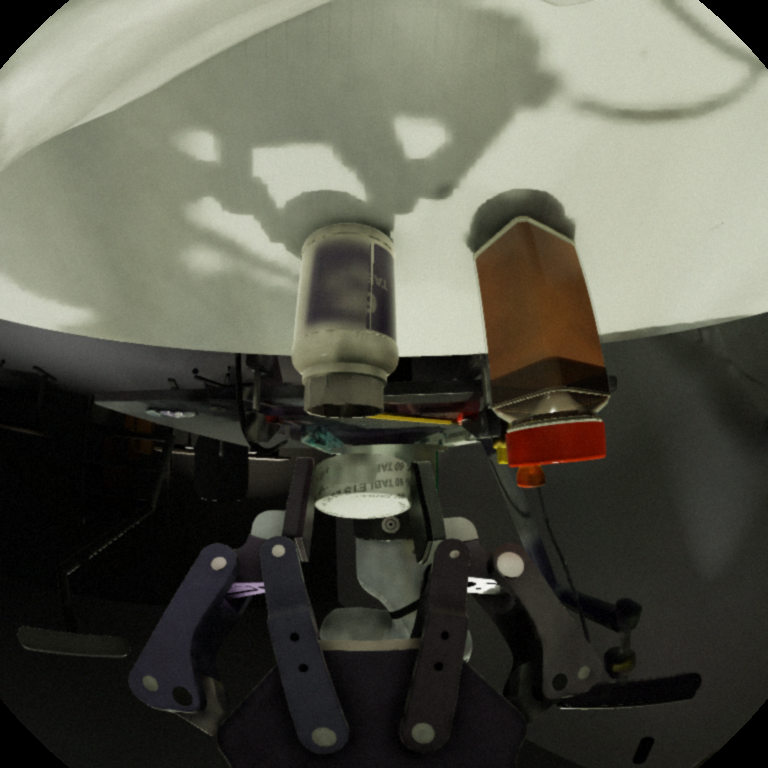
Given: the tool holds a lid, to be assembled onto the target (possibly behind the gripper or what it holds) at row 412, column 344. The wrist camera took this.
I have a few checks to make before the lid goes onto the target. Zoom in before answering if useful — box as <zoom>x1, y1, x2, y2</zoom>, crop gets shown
<zoom>290, 350, 470, 530</zoom>
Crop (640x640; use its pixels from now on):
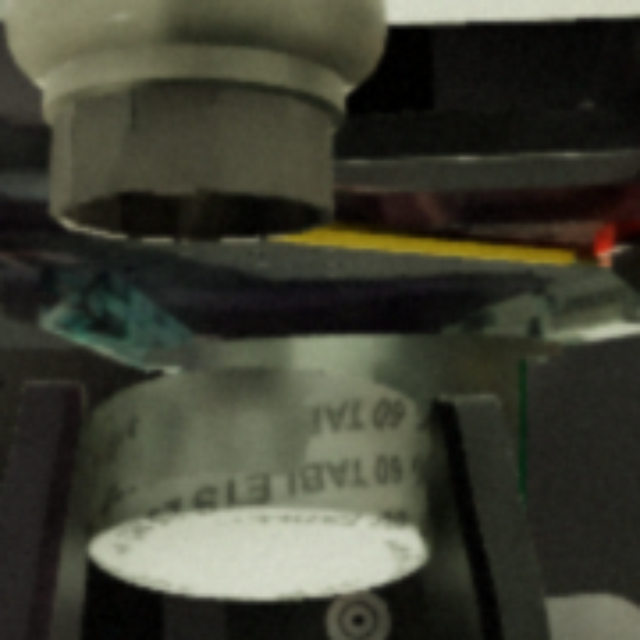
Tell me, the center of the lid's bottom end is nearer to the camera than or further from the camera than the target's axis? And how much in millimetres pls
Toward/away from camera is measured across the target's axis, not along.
Unclear from this view: probably between 5 mm nearer and 6 mm further. A closer look or another angle would help.
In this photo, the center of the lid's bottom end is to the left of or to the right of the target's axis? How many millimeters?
right, 8 mm
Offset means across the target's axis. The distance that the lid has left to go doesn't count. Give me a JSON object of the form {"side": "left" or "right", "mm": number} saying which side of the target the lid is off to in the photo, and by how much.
{"side": "right", "mm": 8}
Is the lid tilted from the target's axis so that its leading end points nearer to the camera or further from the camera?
further
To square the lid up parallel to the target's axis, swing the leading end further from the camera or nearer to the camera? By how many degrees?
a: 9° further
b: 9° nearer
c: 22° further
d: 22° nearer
d
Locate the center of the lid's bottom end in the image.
[259, 436]
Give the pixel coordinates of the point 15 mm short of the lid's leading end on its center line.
[259, 561]
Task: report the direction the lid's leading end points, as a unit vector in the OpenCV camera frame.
[-0.03, -0.81, 0.59]
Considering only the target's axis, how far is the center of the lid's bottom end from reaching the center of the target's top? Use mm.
25 mm
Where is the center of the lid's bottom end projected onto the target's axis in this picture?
[191, 436]
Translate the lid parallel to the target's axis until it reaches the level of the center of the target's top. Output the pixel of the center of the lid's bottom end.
[258, 221]
